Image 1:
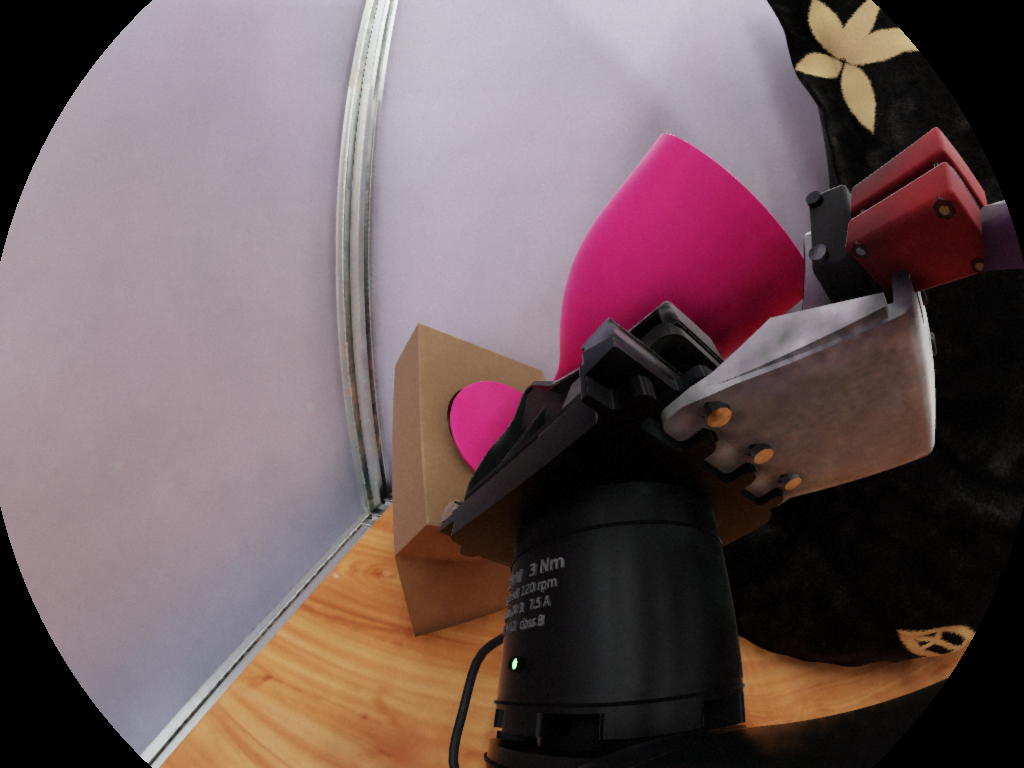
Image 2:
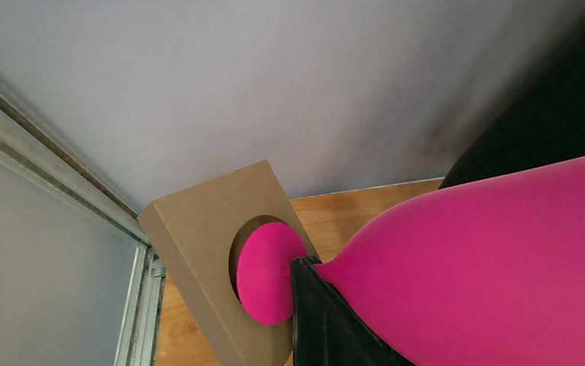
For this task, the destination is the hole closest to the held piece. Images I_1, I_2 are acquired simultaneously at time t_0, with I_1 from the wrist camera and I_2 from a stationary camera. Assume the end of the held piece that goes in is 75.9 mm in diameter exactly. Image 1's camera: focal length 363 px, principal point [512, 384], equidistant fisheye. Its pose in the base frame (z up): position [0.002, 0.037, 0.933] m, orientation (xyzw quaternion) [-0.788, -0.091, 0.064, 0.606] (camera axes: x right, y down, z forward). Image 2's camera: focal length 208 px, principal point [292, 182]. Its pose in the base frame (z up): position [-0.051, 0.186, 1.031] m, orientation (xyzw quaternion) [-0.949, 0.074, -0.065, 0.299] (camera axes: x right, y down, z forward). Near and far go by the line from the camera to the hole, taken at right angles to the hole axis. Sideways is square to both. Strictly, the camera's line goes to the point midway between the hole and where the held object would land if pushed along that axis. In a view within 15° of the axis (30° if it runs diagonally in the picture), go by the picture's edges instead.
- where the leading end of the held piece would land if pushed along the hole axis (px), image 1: [503, 441]
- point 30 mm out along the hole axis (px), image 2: [296, 256]
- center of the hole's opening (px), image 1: [507, 435]
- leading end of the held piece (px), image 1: [508, 435]
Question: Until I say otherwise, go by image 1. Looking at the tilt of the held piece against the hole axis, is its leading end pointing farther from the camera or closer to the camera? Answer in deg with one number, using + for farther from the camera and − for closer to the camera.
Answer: 6
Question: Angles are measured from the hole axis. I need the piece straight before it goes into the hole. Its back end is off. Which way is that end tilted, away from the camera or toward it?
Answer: Toward the camera.
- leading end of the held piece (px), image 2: [276, 269]
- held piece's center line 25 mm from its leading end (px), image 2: [299, 270]
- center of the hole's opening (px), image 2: [272, 261]
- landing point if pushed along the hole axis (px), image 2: [272, 270]
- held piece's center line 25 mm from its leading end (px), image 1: [533, 412]
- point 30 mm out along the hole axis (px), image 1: [536, 404]
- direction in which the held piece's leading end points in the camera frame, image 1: [-0.54, 0.59, 0.60]
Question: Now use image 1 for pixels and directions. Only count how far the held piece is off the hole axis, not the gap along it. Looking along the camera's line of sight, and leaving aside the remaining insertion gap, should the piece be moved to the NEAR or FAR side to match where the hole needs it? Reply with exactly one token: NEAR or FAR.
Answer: FAR
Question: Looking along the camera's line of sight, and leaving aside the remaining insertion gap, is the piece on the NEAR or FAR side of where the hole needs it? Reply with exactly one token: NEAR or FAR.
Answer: NEAR
